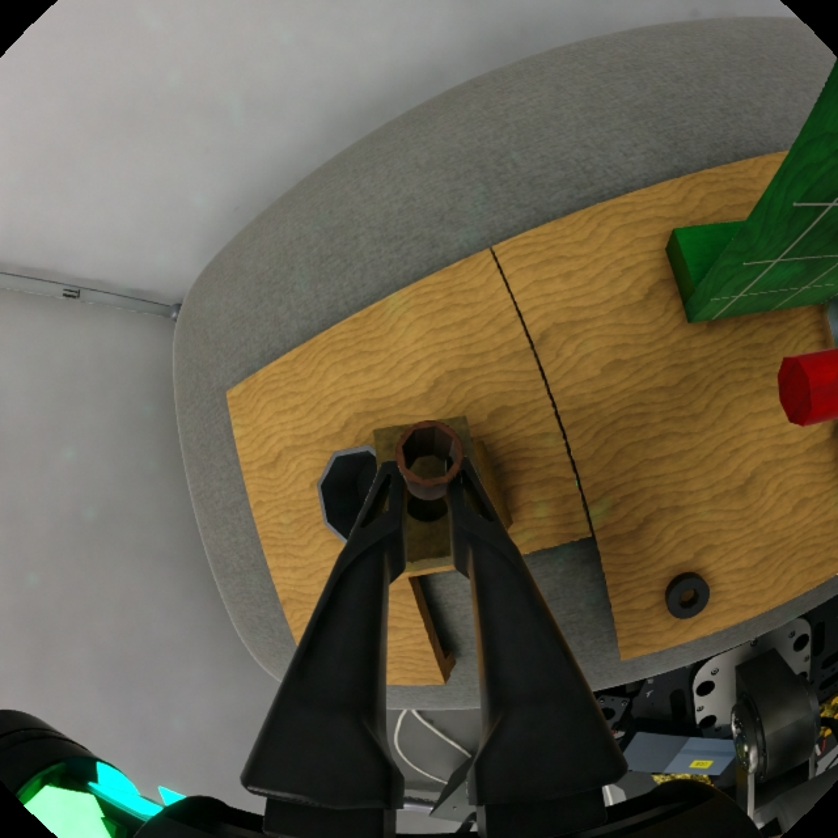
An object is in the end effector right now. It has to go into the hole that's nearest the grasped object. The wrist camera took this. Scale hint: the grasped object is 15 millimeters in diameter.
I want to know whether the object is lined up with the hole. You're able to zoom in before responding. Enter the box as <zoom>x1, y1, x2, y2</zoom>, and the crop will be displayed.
<zoom>320, 350, 530, 560</zoom>
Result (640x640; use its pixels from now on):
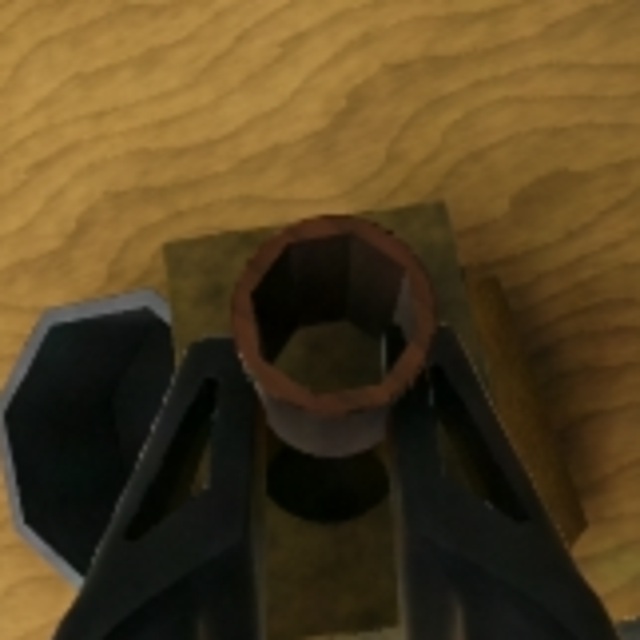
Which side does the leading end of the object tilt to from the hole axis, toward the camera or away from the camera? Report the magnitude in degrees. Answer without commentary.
Away, 12°
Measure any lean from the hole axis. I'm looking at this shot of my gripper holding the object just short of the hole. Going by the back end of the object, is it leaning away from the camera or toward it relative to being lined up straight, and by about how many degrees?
Toward the camera, 12°
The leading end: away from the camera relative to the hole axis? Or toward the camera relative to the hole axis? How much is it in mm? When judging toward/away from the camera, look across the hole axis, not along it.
Away, 1.9 mm
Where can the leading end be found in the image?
(332, 381)
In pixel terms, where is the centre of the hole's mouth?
(327, 451)
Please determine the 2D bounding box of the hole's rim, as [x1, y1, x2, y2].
[252, 381, 401, 522]
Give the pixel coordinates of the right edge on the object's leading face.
(409, 382)
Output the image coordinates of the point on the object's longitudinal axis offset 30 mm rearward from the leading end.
(334, 312)
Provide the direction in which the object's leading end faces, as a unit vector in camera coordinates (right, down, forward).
[0.02, 0.31, 0.95]
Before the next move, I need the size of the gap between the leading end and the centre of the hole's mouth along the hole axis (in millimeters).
16.4 mm
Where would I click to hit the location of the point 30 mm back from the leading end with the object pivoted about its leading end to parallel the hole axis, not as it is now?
(335, 233)
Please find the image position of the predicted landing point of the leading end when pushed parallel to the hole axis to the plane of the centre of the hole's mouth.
(330, 434)
